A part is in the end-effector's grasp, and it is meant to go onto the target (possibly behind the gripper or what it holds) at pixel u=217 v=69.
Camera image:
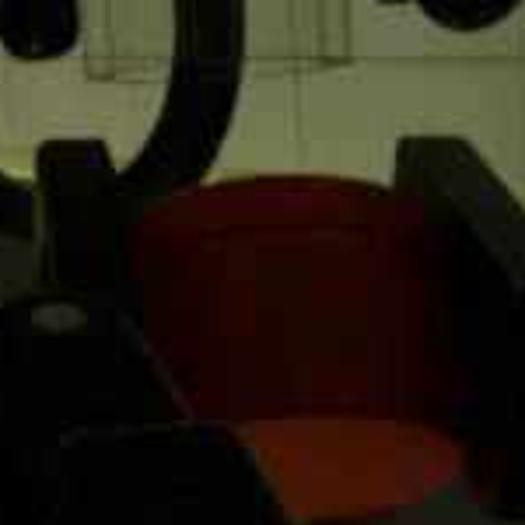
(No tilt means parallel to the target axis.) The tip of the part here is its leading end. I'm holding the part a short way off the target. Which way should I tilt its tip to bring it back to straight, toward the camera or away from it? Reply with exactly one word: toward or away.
toward
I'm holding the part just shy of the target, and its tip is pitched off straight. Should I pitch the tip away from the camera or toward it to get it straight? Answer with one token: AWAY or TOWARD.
TOWARD
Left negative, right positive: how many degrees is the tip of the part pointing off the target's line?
-3°
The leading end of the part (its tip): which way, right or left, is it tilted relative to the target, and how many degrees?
Left, 3°
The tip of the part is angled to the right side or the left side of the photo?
It is angled to the left side.
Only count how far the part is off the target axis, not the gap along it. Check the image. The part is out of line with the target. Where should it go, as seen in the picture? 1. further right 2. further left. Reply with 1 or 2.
2
